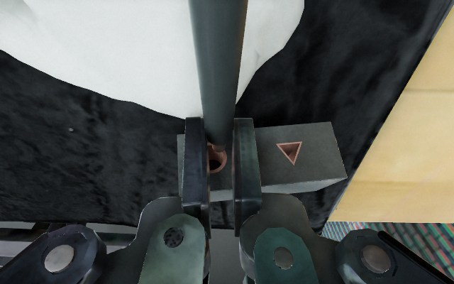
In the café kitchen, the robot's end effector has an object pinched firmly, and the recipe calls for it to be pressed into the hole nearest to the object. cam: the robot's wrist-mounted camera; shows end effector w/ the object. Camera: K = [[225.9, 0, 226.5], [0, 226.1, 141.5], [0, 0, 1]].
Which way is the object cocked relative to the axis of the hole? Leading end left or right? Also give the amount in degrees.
0°
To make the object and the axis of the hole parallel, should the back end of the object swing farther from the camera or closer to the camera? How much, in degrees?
closer, 1°
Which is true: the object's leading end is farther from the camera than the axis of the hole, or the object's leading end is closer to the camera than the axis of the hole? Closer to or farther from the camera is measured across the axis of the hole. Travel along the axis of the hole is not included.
farther
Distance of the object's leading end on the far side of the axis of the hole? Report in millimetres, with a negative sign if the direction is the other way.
4.8
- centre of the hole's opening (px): (210, 157)
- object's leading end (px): (218, 145)
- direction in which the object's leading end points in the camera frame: [-0.03, 0.38, 0.92]
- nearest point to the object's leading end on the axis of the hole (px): (210, 157)
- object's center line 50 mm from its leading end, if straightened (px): (217, 69)
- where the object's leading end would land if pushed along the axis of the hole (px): (218, 146)
